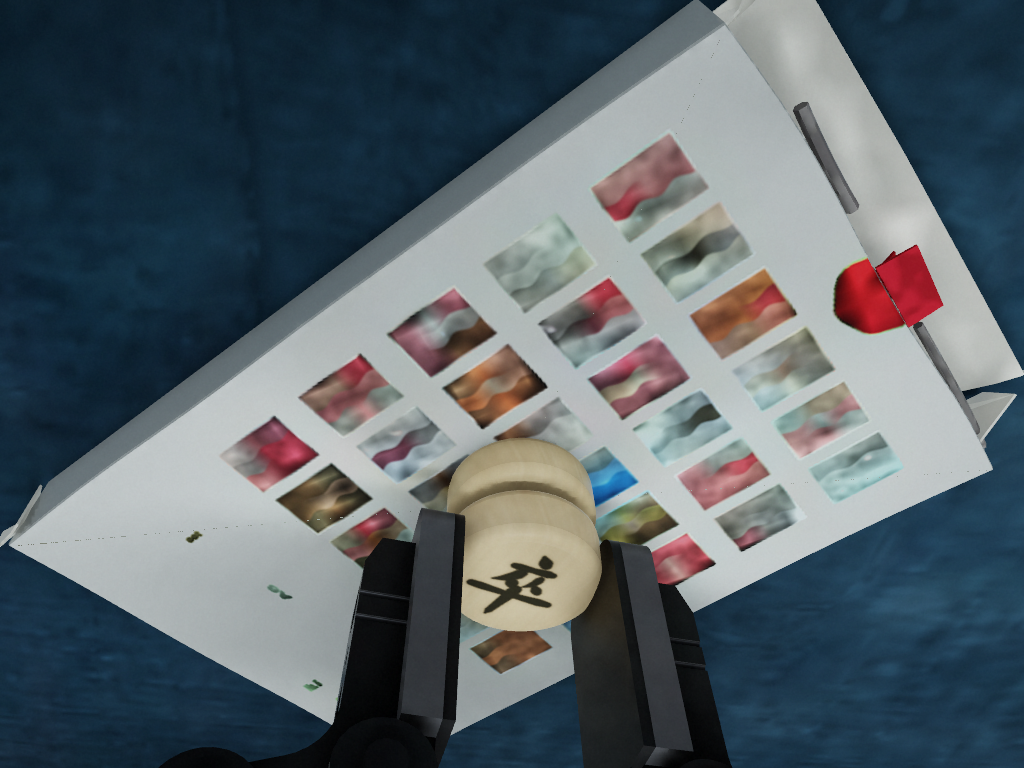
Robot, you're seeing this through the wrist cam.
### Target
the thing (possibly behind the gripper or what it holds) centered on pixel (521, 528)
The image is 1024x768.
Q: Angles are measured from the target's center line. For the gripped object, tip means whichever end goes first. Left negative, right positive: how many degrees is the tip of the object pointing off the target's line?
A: 2°
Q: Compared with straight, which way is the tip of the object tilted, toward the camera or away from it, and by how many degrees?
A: Toward the camera, 5°
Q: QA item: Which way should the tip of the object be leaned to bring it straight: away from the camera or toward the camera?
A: The tip should be leaned 5° away from the camera.
